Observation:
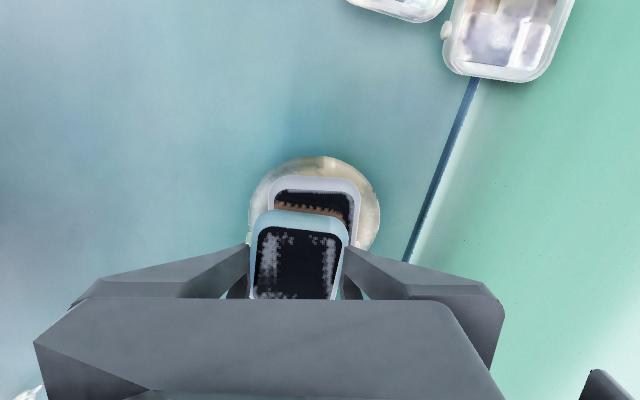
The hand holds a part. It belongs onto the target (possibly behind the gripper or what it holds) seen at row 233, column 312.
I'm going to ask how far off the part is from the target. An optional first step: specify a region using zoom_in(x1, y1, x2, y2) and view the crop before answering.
zoom_in(180, 130, 410, 360)
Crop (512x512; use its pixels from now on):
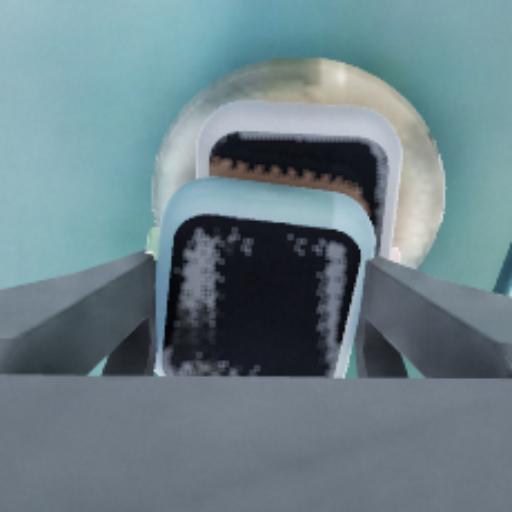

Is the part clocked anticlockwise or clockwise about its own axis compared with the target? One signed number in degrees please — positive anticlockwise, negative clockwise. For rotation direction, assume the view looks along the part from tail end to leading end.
-6

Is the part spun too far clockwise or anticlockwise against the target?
clockwise

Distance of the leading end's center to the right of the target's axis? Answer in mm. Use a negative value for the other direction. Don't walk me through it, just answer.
-6

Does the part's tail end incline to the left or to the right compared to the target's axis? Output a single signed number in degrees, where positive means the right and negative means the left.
1

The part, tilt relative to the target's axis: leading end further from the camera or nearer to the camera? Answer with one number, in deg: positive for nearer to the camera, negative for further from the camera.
2

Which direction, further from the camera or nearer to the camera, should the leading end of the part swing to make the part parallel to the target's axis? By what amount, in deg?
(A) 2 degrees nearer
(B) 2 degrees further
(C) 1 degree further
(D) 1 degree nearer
B

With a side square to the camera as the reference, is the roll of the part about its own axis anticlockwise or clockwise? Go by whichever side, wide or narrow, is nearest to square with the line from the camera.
Clockwise

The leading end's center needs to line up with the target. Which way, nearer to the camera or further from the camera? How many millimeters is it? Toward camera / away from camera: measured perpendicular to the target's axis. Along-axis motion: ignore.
Nearer, 10 mm

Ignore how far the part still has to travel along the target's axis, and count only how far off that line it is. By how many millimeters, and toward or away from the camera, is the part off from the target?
10 mm away from the camera.

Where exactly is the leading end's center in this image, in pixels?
[259, 282]

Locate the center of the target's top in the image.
[295, 231]

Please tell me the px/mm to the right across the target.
5.5

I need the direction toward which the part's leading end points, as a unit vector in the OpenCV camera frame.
[-0.02, -0.46, 0.89]

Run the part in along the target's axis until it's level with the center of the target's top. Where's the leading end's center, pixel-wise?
[259, 277]

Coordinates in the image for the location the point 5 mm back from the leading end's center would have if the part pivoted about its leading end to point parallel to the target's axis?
[258, 298]
